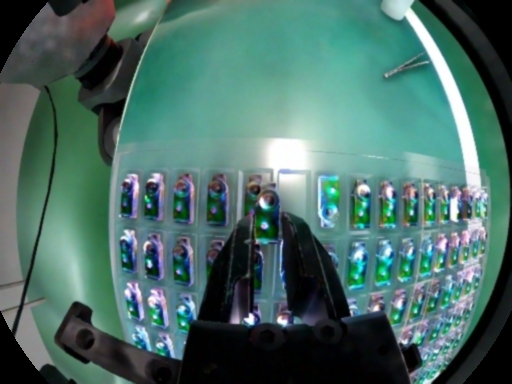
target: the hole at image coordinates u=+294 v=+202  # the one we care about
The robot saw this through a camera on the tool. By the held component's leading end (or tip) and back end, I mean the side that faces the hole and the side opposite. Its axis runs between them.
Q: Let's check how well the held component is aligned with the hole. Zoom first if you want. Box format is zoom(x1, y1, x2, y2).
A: zoom(190, 150, 330, 290)
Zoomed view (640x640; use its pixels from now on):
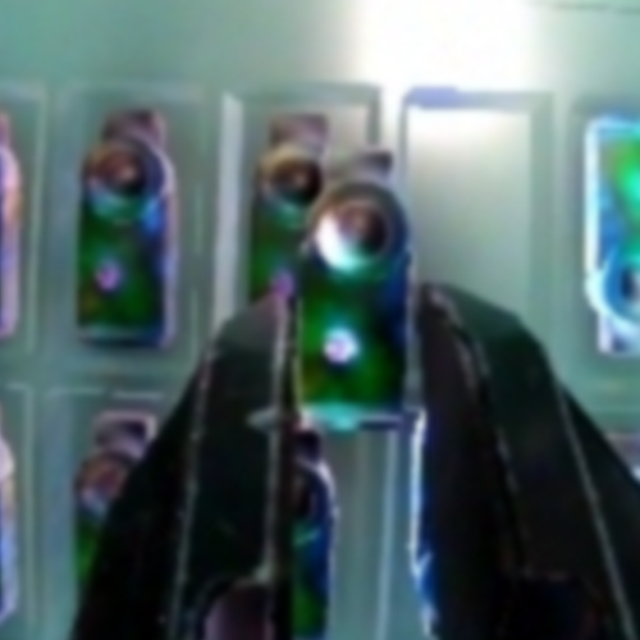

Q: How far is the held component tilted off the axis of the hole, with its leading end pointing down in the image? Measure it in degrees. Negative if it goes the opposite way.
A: -6

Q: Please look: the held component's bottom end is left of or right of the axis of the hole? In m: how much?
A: 0.0167 m left

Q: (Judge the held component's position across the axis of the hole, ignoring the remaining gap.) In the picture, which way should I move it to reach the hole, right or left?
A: right

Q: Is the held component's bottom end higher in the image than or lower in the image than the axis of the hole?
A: Lower

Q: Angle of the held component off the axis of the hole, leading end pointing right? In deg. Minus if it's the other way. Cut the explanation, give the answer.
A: -3

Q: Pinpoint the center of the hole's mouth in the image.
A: x=476, y=238

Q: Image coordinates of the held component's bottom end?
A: x=352, y=282

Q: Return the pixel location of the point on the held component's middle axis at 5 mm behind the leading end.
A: x=355, y=287

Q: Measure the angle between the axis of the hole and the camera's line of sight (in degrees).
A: 9

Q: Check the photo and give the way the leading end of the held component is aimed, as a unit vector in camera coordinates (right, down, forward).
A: [0.00, -0.01, 1.00]

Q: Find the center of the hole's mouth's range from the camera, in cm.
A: 11.9 cm

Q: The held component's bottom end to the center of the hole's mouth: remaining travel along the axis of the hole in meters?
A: Hard to tell when looking along the axis: roughly 0.0040 to 0.0170 m. A side view would settle it.

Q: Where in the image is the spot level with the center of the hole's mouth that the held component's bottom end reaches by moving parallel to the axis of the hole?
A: x=351, y=281

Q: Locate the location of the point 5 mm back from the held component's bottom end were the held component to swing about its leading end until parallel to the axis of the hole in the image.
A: x=353, y=282
